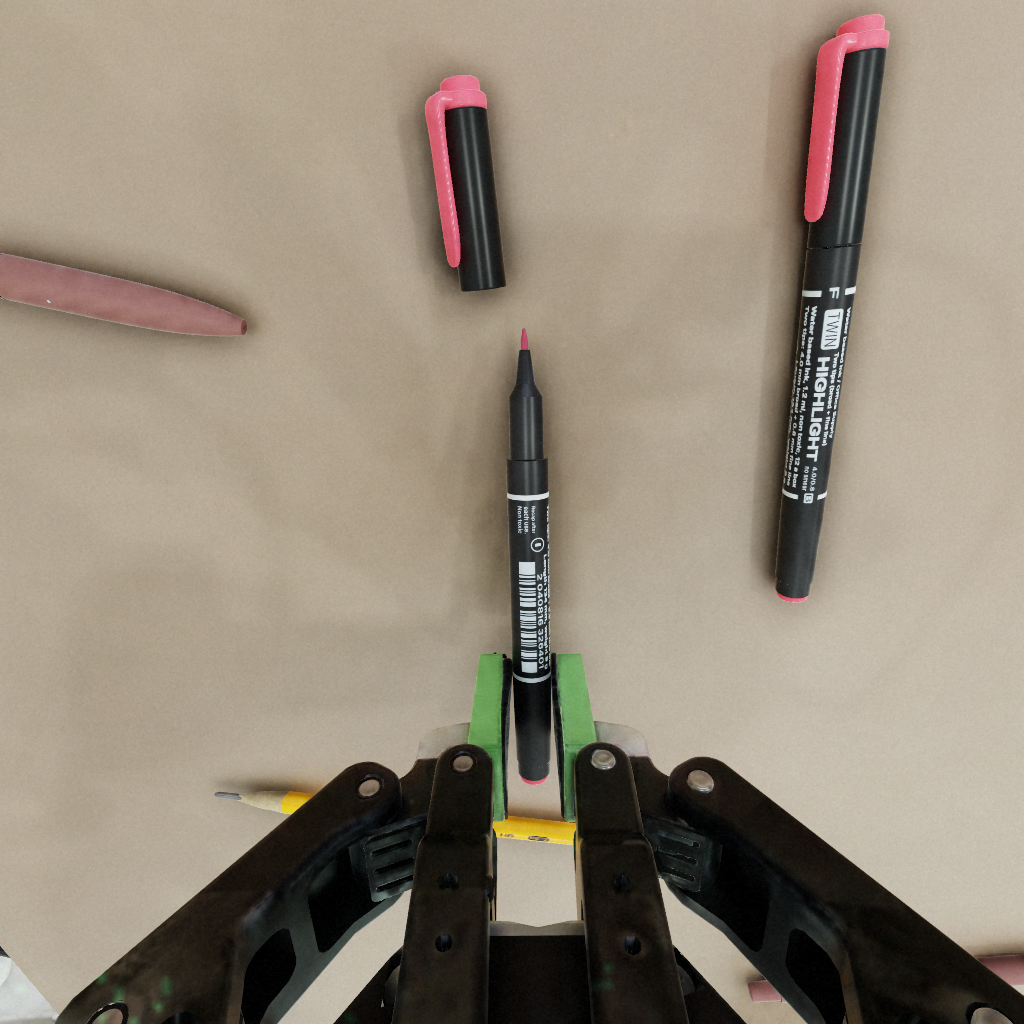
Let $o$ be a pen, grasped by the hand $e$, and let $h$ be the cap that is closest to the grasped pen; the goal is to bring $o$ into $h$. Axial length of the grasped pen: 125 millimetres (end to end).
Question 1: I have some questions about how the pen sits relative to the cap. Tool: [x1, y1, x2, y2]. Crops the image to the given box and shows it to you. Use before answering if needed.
[440, 250, 630, 440]
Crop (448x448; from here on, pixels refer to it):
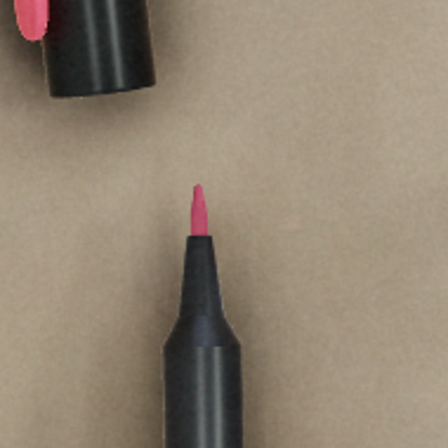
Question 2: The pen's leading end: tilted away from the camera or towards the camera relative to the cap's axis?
Away
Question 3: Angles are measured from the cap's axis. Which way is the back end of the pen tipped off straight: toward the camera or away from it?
The back end is tipped toward the camera.
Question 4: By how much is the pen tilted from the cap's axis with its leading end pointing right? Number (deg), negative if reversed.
5
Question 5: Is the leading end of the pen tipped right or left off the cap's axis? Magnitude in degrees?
Right, 5 degrees
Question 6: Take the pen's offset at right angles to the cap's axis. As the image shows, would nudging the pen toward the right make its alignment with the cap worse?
Yes
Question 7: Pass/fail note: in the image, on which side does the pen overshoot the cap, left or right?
Right
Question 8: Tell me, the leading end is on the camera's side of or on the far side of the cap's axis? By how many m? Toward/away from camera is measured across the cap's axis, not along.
Can't tell exactly from this view: somewhere between 0.006 m to the camera's side and 0.010 m to the far side. I'd look again from closer, or from another side.
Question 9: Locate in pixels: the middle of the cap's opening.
(102, 91)
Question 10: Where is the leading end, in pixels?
(198, 183)
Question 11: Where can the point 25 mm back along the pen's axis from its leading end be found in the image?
(203, 429)
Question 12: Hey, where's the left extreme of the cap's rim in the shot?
(58, 96)
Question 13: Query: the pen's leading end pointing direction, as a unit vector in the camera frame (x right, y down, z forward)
[-0.03, -0.97, -0.23]
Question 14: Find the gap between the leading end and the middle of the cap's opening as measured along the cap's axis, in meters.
0.010 m
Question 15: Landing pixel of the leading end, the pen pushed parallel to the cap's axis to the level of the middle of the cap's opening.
(188, 81)
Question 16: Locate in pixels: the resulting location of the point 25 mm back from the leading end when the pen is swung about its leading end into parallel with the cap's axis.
(219, 418)
